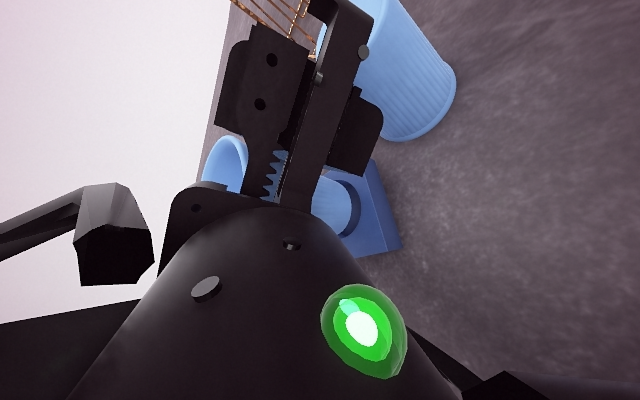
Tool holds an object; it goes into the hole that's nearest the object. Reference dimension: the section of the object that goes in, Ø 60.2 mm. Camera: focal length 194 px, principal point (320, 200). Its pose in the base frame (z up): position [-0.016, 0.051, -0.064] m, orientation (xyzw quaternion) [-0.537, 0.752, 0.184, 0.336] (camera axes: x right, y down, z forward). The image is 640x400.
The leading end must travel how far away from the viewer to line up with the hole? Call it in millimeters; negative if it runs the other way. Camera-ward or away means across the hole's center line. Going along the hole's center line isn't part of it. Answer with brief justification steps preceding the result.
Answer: Leading end at (329, 208), hole at (335, 209)
Gap along the axis ≈ 15.8 mm
Pushed straight in, it lands at (339, 209)
Its miss has a component of 3.6 px toward the viewer
Scale that way ≈ 0.73 px/mm
Offset = 3.6 / 0.73 = 4.9 mm
Answer: 4.9
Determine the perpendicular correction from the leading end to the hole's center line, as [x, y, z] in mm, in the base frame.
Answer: [2.0, 4.5, 0.0]
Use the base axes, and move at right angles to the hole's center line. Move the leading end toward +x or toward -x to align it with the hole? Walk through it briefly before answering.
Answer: Move toward the bottom of the picture ≈ -0.1 mm, along [-0.92, 0.38, 0.00]
Move away from the viewer ≈ 4.9 mm, along [0.38, 0.92, 0.00]
x: -0.1 × -0.92 + 4.9 × 0.38 = 2.0 mm
Answer: +x
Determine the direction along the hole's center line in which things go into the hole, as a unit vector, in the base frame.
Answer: [0.00, 0.00, -1.00]
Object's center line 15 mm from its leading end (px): (318, 207)
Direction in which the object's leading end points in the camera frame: [0.70, 0.08, 0.71]
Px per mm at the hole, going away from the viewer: 0.7
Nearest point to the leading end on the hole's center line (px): (325, 208)
